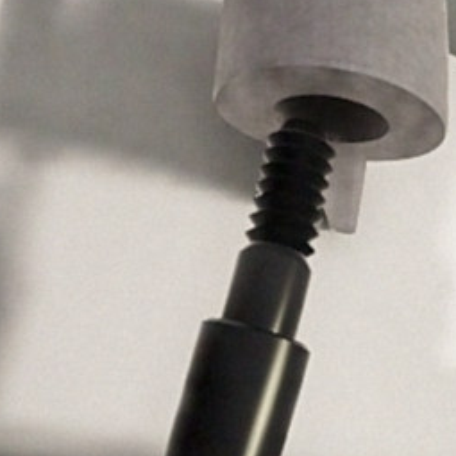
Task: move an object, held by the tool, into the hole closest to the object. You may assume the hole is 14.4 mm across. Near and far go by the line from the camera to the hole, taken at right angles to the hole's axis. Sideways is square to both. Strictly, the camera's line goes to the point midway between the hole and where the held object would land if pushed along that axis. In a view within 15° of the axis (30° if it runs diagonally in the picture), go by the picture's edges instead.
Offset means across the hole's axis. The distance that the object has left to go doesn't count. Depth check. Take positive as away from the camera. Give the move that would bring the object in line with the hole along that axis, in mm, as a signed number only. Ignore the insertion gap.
+3
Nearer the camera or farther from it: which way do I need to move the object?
Farther from it.
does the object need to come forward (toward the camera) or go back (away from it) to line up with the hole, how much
back, 3 mm
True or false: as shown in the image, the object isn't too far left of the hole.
False
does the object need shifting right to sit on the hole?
yes
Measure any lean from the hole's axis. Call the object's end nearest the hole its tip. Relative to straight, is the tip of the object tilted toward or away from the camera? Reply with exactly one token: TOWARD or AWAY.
AWAY
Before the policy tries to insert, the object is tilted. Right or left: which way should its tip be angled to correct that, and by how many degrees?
Left, 5.5 degrees
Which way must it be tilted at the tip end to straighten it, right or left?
left
